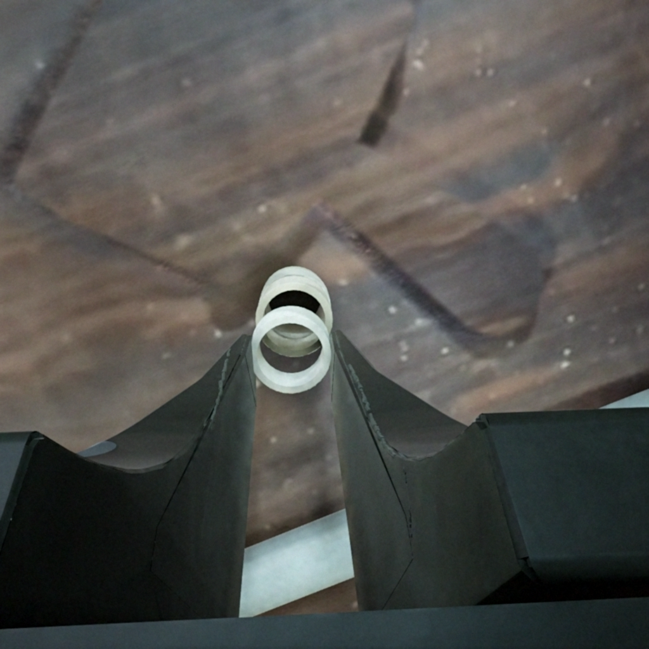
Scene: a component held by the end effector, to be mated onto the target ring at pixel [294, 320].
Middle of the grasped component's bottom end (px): (291, 343)
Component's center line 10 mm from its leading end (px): (290, 355)
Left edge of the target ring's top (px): (255, 318)
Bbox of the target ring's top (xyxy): [255, 282, 332, 356]
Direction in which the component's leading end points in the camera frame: [-0.04, -0.26, 0.96]
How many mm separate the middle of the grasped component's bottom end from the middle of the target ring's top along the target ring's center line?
Hard to tell when looking along the axis: about 0 to 5 mm. A look from the side would settle it.
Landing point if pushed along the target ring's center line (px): (291, 341)
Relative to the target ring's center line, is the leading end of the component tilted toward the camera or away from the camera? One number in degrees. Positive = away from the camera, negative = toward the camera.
0
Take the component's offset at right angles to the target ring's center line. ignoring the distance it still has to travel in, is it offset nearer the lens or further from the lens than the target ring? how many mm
further from the lens, 6.0 mm
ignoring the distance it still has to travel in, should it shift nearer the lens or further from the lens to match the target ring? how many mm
nearer the lens, 6.0 mm
